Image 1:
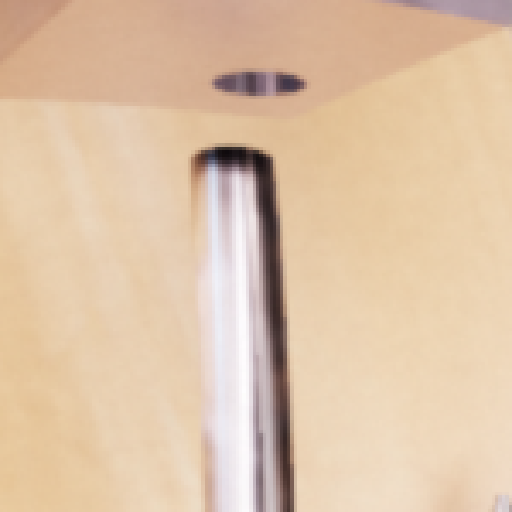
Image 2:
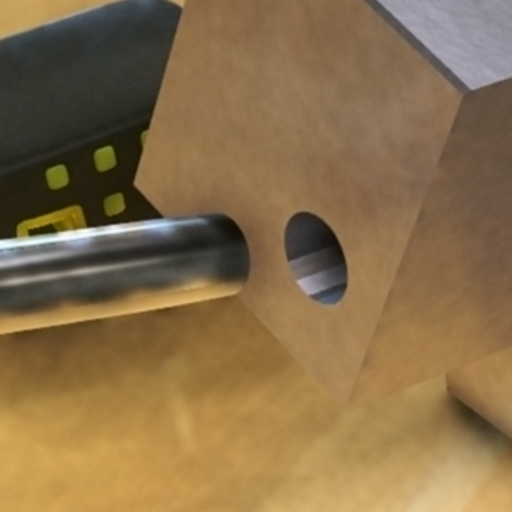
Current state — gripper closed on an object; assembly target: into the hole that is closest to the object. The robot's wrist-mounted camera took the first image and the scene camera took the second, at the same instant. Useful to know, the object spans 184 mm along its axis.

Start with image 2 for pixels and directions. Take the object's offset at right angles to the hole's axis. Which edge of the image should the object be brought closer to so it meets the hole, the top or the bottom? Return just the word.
bottom
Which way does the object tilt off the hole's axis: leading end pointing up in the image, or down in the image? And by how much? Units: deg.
Down, 9°
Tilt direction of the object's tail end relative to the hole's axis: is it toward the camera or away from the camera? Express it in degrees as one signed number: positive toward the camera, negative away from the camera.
5
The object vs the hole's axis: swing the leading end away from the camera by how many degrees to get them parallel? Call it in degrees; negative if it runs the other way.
-5
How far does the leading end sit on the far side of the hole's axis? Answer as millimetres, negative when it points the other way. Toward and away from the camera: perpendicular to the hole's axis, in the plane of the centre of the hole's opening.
1.8
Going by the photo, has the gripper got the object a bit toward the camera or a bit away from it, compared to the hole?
A bit away from the camera, 1.8 mm.
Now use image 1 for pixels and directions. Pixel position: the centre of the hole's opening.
(259, 83)
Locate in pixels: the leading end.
(232, 160)
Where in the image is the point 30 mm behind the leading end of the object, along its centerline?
(245, 449)
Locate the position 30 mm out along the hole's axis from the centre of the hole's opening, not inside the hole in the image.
(274, 370)
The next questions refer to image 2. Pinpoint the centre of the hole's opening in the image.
(315, 258)
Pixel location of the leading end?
(223, 254)
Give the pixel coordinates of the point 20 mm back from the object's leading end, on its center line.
(52, 275)
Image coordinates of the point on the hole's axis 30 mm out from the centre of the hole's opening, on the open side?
(63, 349)
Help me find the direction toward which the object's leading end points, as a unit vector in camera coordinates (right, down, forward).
[0.77, -0.12, 0.62]
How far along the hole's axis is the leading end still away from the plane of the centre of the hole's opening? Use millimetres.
8.8 mm
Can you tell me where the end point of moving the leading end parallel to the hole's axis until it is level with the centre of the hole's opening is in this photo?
(293, 229)
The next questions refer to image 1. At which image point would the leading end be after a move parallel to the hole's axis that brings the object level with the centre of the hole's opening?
(227, 78)
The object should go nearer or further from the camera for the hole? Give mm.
Further, 2.2 mm.
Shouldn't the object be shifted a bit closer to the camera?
No
